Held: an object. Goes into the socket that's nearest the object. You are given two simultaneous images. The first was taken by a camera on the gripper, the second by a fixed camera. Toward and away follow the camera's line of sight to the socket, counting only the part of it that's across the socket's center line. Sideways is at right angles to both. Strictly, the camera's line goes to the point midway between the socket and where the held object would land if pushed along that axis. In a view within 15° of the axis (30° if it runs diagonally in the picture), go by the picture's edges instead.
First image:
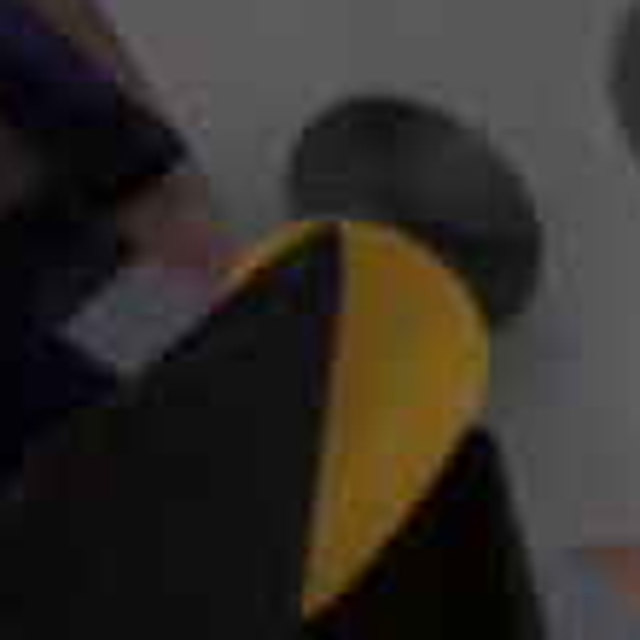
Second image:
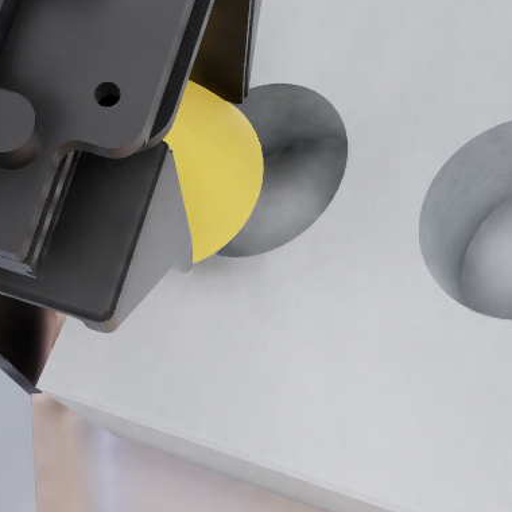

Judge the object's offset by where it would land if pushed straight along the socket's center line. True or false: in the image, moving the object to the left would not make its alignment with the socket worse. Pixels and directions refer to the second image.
False

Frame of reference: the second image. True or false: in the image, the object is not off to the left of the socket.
False

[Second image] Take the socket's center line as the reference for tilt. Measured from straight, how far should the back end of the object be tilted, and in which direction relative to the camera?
10°, away from the camera

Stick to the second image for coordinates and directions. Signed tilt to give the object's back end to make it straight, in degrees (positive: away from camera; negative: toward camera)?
+10°

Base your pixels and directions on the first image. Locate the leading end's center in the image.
(356,330)

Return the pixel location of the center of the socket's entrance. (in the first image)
(409,221)

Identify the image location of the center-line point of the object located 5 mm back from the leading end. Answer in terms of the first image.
(344,359)

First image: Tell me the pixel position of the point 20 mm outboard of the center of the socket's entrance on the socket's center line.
(329,329)

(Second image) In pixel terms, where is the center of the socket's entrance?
(255,168)

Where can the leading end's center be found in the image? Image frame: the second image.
(174,180)

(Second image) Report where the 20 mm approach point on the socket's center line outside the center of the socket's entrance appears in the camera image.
(201,111)

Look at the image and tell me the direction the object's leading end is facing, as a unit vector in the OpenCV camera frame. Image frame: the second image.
[0.45, 0.33, 0.83]

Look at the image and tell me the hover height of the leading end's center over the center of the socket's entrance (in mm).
7 mm

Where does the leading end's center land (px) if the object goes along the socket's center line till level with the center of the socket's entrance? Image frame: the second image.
(194,199)

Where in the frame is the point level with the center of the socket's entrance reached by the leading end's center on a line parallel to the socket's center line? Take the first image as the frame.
(384,291)

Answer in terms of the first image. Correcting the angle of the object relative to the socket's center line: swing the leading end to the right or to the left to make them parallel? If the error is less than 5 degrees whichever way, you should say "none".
Right

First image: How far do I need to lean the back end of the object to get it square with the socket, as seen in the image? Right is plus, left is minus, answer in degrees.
-9°
